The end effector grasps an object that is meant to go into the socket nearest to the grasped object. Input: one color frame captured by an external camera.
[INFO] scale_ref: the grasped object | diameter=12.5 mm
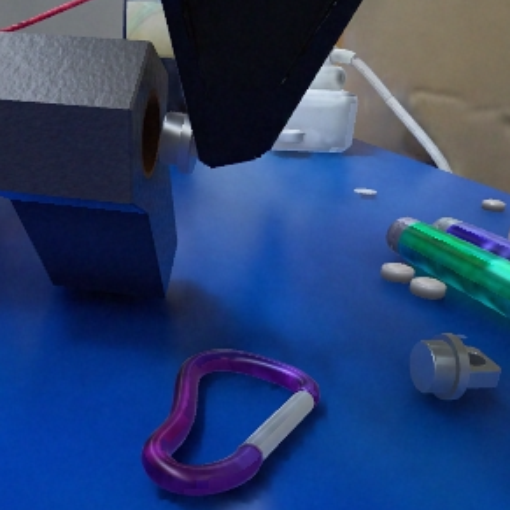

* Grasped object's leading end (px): [164, 137]
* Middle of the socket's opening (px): [151, 134]
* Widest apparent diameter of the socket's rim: 79 px
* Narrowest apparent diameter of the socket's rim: 17 px
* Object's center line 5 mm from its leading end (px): [189, 141]
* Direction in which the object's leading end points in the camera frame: [-0.97, -0.20, 0.14]
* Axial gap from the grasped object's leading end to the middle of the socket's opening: 3.0 mm
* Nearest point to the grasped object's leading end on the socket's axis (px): [166, 135]
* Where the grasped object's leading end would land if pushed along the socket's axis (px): [149, 135]
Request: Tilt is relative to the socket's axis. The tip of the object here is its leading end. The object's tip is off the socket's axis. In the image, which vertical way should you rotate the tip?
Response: Down
